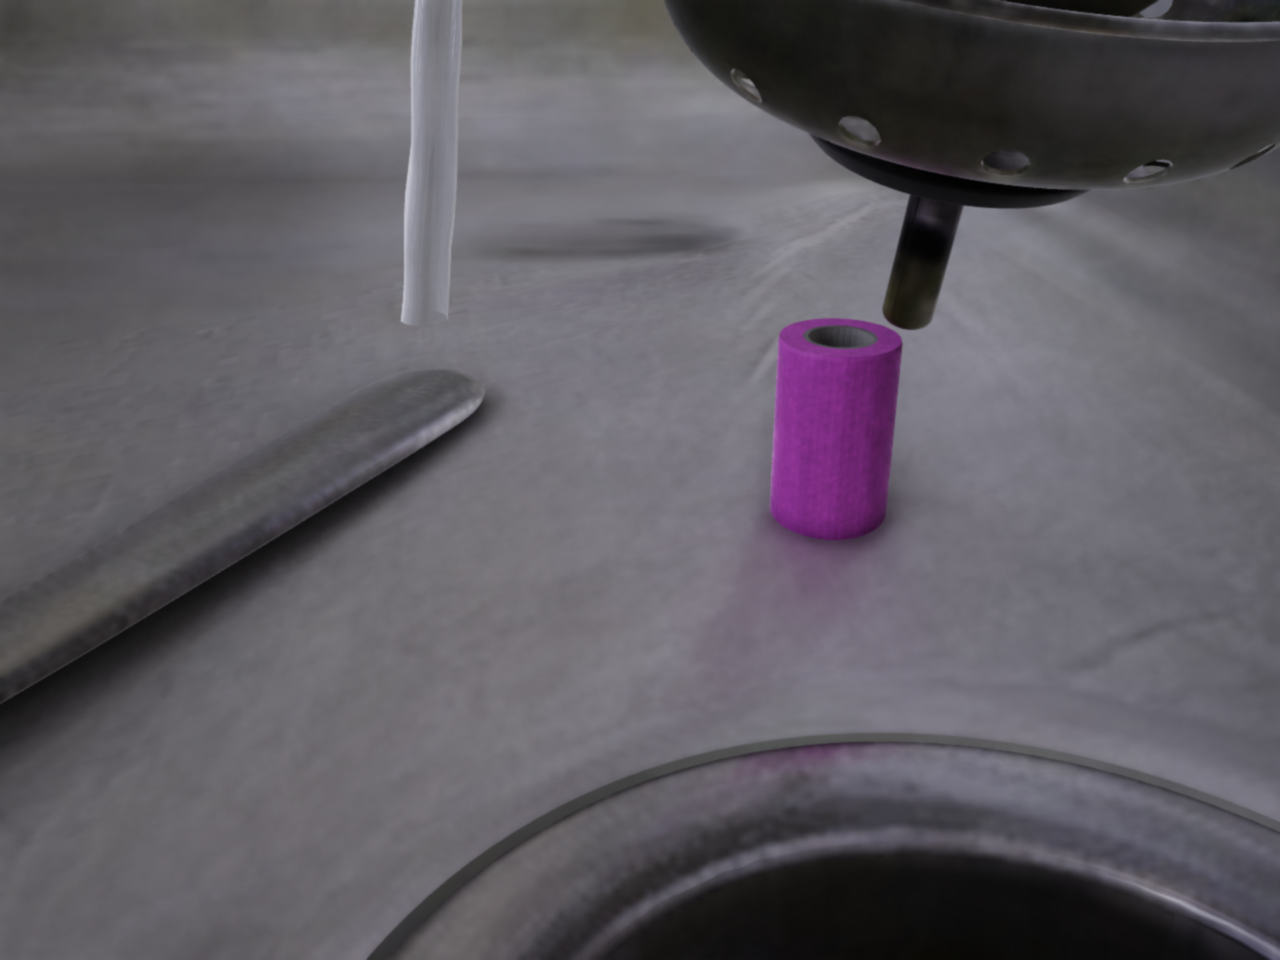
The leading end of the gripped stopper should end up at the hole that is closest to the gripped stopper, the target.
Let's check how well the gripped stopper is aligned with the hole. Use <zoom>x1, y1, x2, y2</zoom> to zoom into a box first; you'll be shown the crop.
<zoom>740, 80, 1140, 480</zoom>
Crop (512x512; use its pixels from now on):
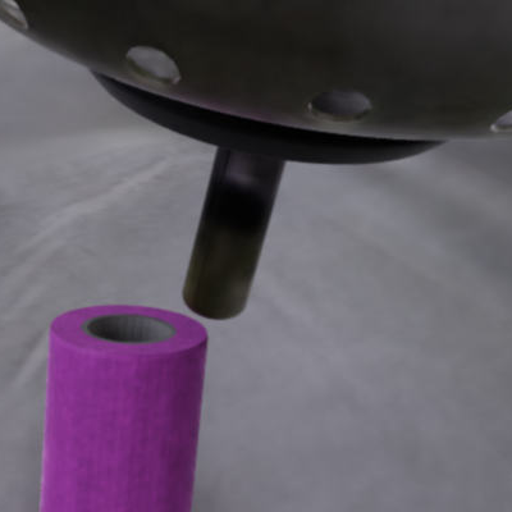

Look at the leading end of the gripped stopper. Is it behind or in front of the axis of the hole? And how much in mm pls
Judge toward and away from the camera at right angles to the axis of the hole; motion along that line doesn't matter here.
In front, 4 mm

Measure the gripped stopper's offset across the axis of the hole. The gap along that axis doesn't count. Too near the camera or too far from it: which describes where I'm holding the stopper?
Too near the camera.

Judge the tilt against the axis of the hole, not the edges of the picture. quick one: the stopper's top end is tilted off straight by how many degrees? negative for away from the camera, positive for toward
+12°

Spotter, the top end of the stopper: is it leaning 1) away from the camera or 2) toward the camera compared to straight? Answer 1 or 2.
2

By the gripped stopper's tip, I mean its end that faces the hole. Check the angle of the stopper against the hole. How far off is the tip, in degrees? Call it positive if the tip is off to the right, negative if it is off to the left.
-7°

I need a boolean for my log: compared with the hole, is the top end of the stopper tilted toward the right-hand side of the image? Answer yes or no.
yes
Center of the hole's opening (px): (128, 328)
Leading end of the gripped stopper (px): (211, 308)
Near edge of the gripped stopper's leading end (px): (210, 324)
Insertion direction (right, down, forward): [0.00, 0.90, 0.43]
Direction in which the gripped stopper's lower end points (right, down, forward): [-0.09, 0.78, 0.62]
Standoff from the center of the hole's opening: 4 mm
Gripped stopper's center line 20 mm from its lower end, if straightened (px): (230, 114)
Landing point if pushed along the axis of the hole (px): (208, 345)
